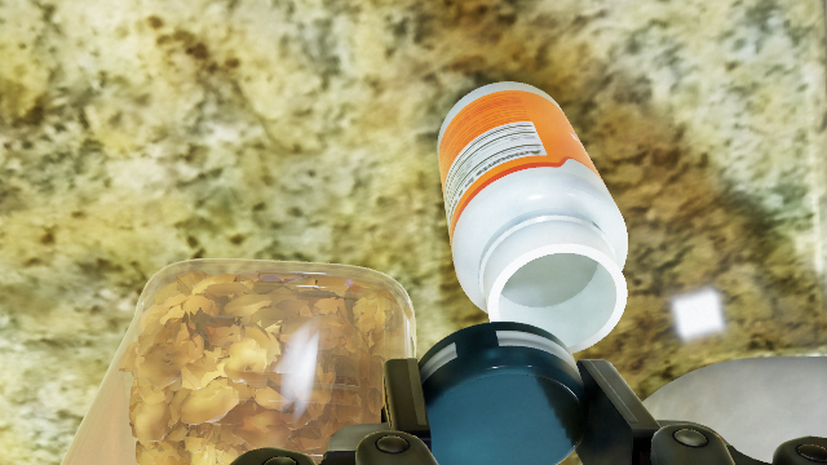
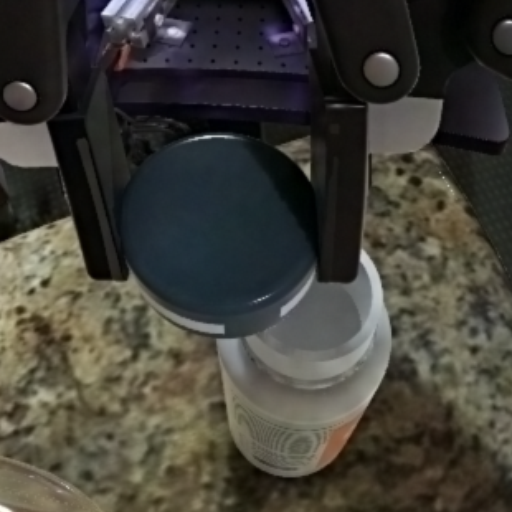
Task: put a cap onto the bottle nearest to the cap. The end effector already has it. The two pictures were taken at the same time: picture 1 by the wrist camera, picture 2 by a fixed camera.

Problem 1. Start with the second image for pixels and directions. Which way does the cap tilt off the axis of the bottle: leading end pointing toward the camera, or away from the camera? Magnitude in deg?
Away, 3.6°
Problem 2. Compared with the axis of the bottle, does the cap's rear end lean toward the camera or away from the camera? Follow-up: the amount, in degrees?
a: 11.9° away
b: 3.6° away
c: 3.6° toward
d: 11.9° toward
c
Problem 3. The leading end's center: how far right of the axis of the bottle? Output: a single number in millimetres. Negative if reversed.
-19.5
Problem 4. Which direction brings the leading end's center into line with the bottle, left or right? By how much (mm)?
Right, 19.5 mm
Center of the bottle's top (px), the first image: (557, 302)
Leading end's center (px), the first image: (493, 383)
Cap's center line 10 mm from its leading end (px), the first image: (500, 416)
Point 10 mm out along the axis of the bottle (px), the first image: (565, 326)
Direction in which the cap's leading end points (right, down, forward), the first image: [-0.06, -0.56, 0.83]
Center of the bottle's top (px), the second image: (310, 289)
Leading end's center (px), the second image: (222, 248)
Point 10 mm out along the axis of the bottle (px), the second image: (312, 267)
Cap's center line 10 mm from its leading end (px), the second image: (219, 222)
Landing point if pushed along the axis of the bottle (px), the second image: (230, 304)
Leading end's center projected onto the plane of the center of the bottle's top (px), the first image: (481, 317)
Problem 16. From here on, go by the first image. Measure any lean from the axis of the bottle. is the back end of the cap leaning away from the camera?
yes
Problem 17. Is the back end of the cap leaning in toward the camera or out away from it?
away
